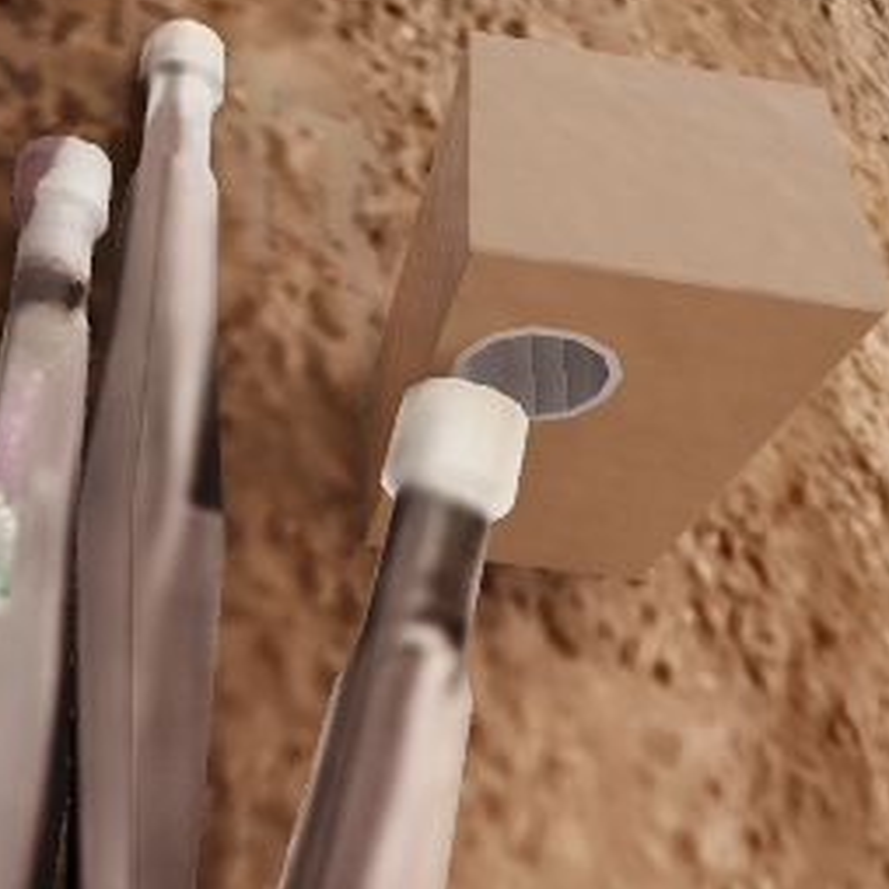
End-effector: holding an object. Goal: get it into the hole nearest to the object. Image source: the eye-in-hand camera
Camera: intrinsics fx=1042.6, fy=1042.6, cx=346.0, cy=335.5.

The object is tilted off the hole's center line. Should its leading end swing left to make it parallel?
Yes
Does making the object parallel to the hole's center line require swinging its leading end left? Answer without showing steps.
Yes
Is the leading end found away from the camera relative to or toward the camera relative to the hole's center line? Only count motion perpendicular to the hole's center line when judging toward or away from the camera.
Away
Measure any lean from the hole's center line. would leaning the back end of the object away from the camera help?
no
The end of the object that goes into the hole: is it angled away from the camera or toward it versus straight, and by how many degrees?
Toward the camera, 3°
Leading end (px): (465, 403)
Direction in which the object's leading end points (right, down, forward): [0.25, -0.82, 0.52]
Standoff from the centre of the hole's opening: 2.1 mm
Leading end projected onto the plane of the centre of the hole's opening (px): (465, 392)
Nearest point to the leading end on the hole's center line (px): (535, 388)
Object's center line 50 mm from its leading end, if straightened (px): (464, 721)
